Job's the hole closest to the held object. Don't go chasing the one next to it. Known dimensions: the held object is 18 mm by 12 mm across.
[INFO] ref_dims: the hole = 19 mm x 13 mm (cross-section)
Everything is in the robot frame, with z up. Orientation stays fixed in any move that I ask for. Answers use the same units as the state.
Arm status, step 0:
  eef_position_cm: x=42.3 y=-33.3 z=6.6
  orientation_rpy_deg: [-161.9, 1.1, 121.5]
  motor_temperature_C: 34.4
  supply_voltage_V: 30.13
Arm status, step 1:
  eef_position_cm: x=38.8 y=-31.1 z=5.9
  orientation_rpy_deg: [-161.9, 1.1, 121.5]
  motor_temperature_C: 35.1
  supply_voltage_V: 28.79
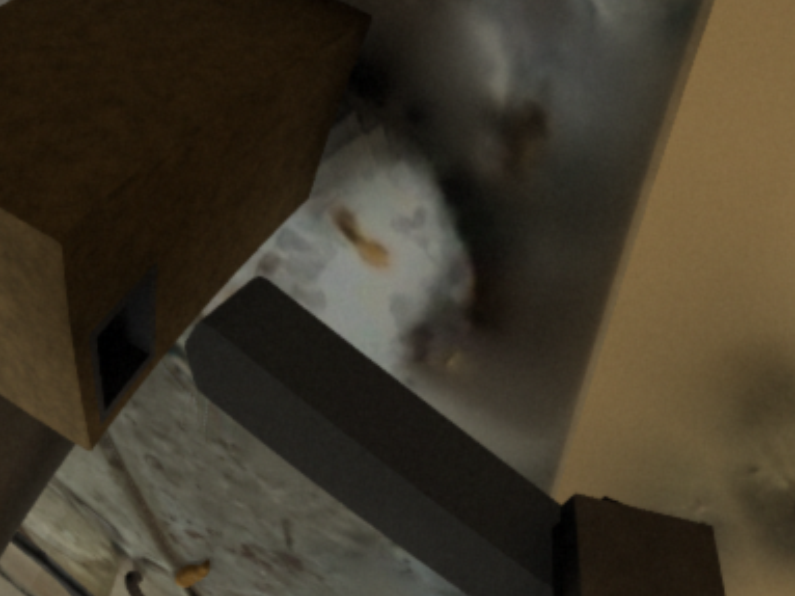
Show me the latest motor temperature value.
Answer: 35.1 C
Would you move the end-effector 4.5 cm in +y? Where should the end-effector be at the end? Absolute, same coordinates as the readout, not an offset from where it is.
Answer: x=38.8 y=-26.6 z=5.9
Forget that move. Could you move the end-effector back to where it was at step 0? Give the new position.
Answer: x=42.3 y=-33.3 z=6.6
